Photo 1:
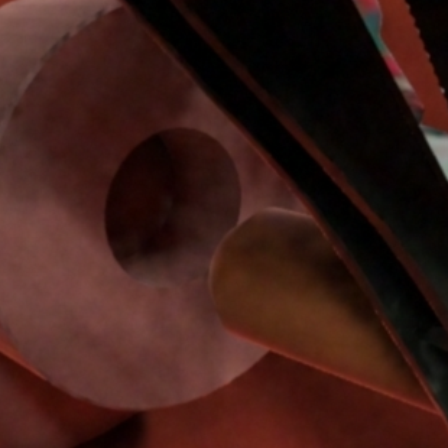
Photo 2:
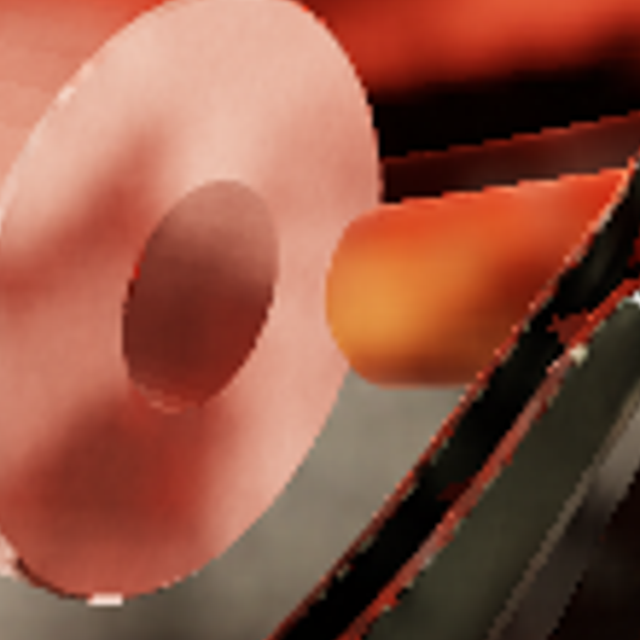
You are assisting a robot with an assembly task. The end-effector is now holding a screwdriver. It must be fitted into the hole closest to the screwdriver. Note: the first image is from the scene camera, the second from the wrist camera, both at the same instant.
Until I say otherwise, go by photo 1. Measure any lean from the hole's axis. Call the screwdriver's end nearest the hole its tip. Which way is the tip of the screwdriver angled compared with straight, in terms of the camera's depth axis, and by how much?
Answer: Toward the camera, 20°
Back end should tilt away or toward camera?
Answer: toward
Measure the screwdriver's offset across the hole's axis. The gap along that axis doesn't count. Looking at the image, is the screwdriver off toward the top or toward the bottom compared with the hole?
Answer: It's off toward the bottom of the image.
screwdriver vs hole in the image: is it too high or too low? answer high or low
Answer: low
